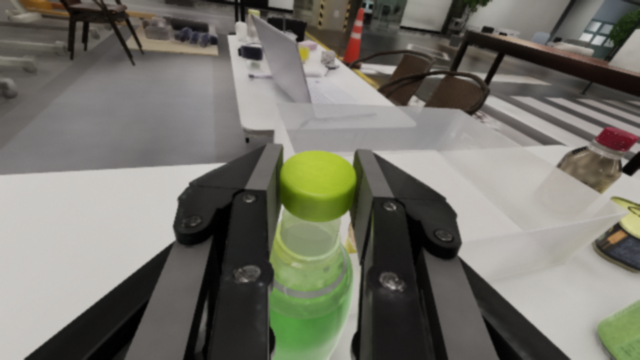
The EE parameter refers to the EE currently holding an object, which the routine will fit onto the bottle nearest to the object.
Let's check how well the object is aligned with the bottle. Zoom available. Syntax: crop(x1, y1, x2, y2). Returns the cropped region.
crop(250, 150, 360, 260)
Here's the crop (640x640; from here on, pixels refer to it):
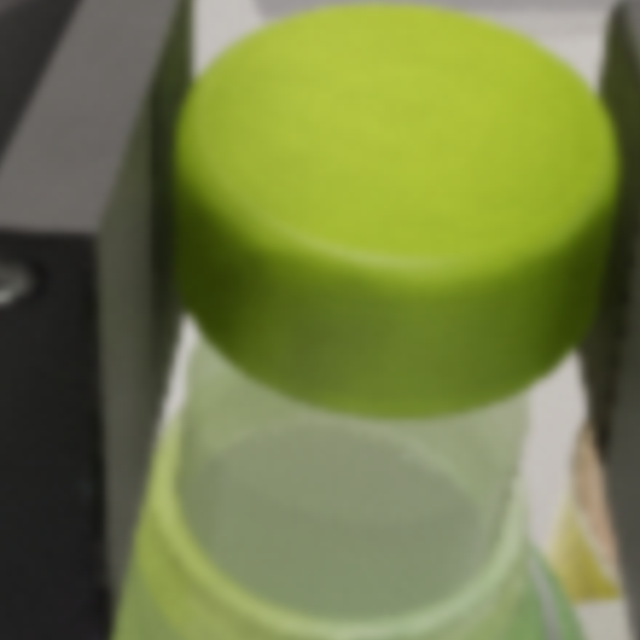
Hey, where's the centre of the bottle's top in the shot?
(360, 386)
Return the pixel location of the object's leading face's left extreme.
(178, 227)
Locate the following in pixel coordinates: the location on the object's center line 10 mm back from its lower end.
(398, 145)
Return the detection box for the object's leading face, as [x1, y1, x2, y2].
[172, 123, 601, 419]
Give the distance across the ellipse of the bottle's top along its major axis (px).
349 px
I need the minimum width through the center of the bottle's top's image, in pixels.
250 px
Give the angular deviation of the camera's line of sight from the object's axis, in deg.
47°
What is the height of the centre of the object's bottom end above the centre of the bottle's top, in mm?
11 mm
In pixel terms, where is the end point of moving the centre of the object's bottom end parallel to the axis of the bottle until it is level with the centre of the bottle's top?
(367, 368)
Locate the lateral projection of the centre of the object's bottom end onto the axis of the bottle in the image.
(381, 272)
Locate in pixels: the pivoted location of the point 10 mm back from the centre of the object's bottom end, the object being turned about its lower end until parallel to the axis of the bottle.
(409, 142)
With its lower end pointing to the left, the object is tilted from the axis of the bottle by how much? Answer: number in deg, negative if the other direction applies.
-4
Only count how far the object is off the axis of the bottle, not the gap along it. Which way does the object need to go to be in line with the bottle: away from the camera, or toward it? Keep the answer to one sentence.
It needs to go toward the camera.
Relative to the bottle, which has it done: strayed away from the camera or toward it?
away
